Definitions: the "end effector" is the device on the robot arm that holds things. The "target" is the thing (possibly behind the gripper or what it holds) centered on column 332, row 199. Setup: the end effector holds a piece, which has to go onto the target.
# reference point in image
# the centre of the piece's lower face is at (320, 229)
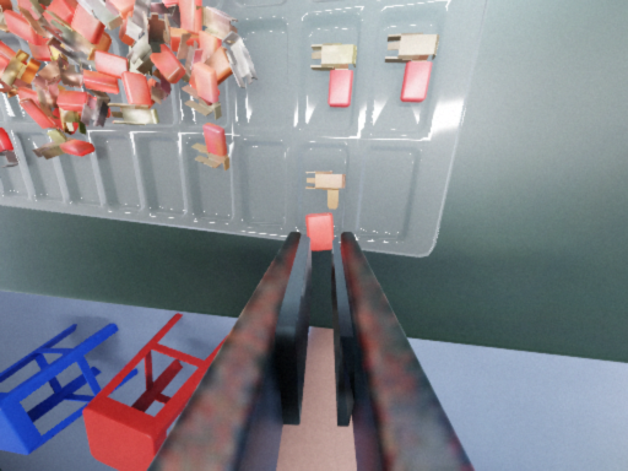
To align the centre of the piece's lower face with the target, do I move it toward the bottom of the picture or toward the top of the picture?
Up
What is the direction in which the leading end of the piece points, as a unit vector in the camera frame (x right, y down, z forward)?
[0.05, -0.32, 0.94]
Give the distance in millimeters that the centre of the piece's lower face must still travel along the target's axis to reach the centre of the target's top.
Can't tell exactly from nearly end-on: roughly 22 to 33 mm. A look from the side would help.
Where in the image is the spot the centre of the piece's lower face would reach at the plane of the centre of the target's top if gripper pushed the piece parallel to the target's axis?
(332, 213)
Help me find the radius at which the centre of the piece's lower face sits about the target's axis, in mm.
6 mm
